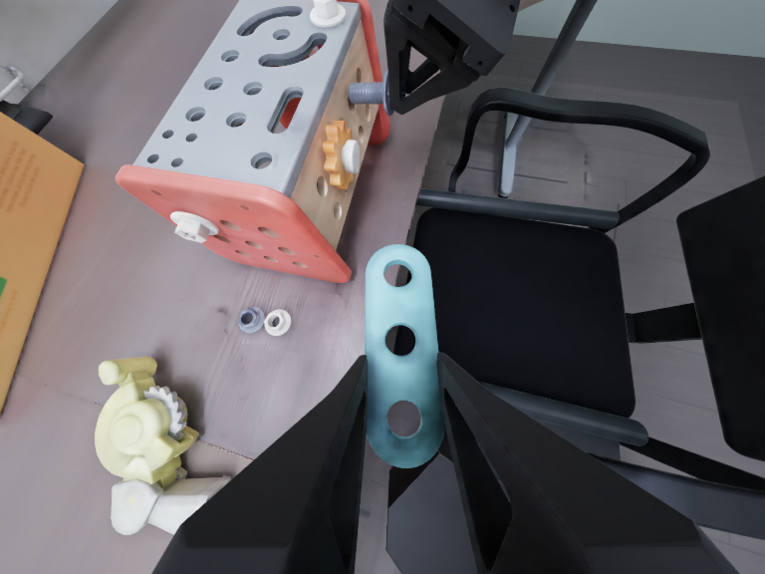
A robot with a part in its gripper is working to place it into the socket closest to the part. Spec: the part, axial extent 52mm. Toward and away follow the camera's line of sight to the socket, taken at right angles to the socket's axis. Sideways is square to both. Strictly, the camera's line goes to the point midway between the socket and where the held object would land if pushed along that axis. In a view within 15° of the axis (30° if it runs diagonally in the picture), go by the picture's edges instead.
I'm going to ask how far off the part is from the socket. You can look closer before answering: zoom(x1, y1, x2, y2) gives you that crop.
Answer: zoom(320, 40, 420, 140)
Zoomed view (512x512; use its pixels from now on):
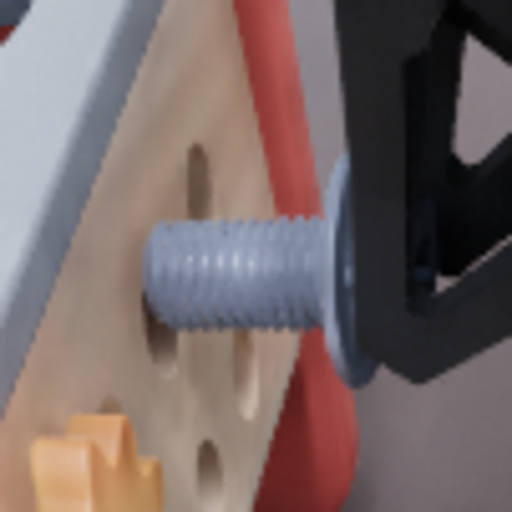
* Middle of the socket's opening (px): (161, 323)
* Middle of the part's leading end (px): (158, 274)
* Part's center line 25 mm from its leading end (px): (280, 271)
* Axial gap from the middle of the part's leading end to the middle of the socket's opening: 3.3 mm
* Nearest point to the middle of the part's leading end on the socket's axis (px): (177, 321)
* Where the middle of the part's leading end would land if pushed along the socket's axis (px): (142, 275)
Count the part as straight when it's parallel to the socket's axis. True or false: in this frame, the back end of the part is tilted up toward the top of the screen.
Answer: False
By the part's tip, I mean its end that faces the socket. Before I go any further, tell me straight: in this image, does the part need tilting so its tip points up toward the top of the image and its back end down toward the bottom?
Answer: No
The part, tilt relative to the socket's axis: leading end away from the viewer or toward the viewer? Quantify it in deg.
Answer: Away, 4°
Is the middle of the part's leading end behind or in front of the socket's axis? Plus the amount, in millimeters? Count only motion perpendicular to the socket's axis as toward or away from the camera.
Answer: Can't tell exactly from this view: somewhere between 12.0 mm in front and 0.0 mm. A closer look or another angle would help.
